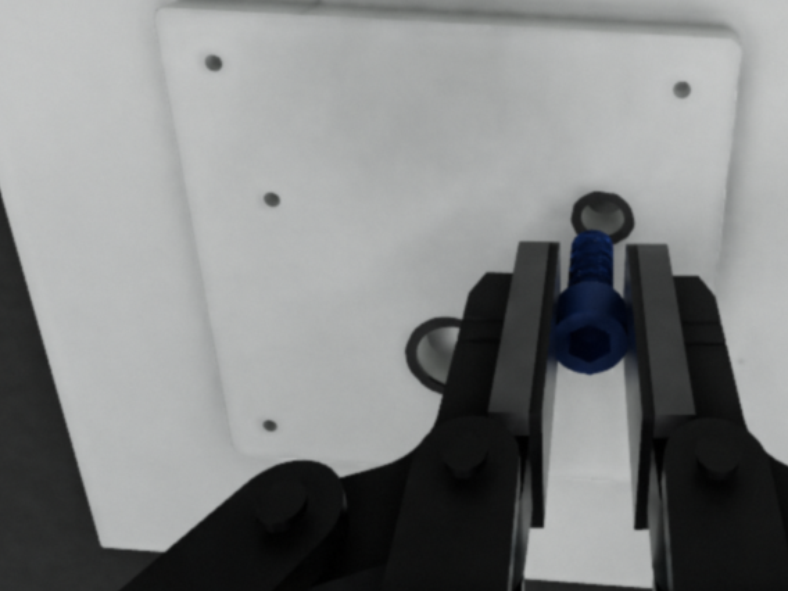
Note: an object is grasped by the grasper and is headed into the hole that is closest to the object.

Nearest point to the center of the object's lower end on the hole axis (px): (600, 239)
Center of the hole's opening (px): (602, 219)
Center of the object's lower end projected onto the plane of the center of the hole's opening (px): (594, 225)

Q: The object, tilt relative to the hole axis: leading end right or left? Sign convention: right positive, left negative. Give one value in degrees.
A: -3.5

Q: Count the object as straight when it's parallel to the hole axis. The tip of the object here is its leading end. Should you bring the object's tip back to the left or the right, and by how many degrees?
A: The right, 3.5°
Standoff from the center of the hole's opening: 7.7 mm
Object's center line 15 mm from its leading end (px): (591, 293)
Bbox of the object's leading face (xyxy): [571, 227, 613, 263]
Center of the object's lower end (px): (592, 245)

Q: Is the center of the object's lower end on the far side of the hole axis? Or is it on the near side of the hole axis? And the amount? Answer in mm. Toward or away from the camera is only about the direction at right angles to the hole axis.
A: 1.7 mm to the far side

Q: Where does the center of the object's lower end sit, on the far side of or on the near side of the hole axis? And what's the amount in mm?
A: 1.7 mm to the far side
